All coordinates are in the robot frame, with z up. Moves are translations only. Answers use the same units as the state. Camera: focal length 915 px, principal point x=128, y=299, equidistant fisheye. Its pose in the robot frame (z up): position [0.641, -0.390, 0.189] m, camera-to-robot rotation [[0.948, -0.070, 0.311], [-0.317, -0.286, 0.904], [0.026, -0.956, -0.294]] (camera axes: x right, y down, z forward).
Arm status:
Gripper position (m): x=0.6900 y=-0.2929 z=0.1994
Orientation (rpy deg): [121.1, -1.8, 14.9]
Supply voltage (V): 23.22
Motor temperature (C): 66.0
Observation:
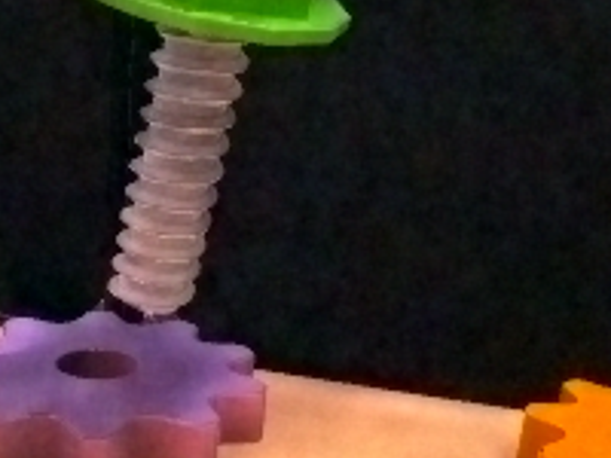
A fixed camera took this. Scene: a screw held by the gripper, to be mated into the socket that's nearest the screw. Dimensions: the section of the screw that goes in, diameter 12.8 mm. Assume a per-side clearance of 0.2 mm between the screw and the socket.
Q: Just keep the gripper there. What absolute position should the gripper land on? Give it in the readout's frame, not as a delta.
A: x=0.6900 y=-0.2929 z=0.1994
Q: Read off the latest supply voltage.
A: 23.22 V
